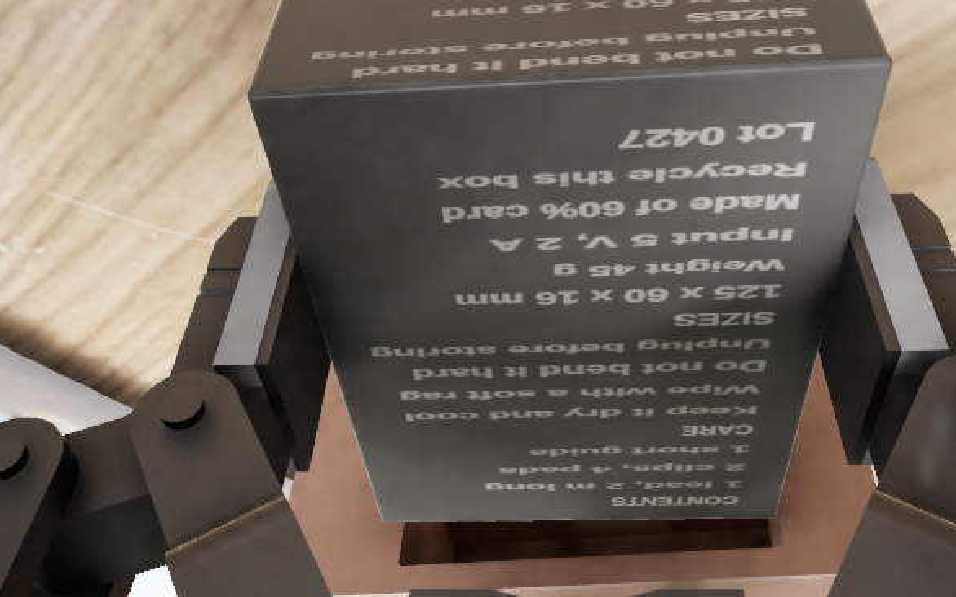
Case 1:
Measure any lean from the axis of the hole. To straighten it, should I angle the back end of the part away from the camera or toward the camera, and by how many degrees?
Away from the camera, 3 degrees
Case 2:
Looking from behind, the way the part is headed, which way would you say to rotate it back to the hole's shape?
Clockwise.
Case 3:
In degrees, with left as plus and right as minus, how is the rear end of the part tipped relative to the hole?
-8°
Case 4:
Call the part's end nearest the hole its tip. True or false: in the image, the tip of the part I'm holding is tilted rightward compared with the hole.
False
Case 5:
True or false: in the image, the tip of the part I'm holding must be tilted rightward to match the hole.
True
